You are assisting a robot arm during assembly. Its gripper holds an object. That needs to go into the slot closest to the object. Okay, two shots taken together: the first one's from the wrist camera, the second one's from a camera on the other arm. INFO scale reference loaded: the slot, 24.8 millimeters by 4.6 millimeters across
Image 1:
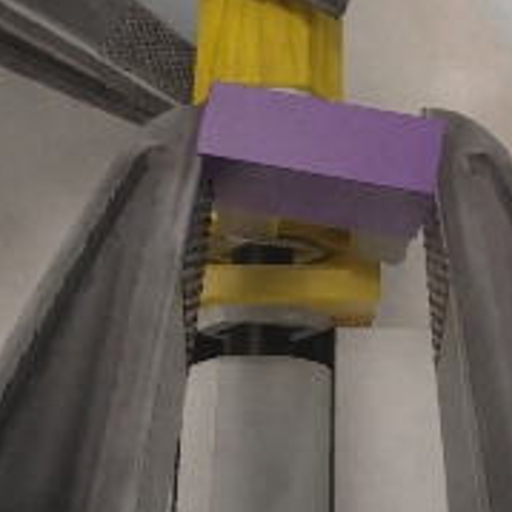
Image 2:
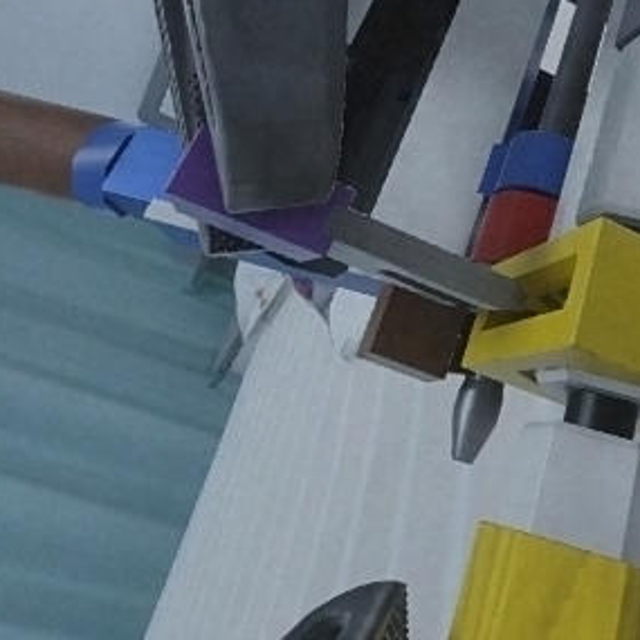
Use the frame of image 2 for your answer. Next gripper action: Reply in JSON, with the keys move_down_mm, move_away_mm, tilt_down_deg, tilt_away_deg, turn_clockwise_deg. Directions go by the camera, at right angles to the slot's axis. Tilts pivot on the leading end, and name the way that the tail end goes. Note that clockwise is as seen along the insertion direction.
{"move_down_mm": -2.1, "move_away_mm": -6.6, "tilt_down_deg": 0, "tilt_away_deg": 0, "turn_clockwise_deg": -10}

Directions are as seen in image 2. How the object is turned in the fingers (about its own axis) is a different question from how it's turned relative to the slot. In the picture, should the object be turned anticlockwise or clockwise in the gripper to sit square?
anticlockwise

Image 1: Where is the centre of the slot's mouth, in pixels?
(260, 244)

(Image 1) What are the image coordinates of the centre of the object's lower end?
(312, 242)

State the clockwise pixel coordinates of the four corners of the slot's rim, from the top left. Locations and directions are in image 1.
(167, 219), (354, 221), (353, 268), (164, 267)

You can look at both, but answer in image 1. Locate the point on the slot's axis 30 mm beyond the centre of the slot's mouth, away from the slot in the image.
(254, 174)

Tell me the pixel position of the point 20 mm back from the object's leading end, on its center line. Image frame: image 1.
(316, 199)

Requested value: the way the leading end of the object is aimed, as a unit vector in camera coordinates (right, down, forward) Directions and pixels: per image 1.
[-0.09, 0.44, 0.89]

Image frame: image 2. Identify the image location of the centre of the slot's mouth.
(524, 295)

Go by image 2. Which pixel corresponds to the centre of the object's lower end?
(497, 302)

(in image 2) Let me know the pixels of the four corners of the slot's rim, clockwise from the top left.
(493, 287), (577, 253), (564, 307), (479, 331)

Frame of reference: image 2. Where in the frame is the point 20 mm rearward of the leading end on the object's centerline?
(360, 244)

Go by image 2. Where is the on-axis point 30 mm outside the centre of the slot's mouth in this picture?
(302, 201)

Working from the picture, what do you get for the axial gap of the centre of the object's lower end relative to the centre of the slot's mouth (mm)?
0.8

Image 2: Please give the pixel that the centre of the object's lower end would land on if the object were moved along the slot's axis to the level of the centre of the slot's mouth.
(502, 304)

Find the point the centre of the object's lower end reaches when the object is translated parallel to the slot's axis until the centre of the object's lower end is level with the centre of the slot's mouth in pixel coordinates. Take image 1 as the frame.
(312, 243)
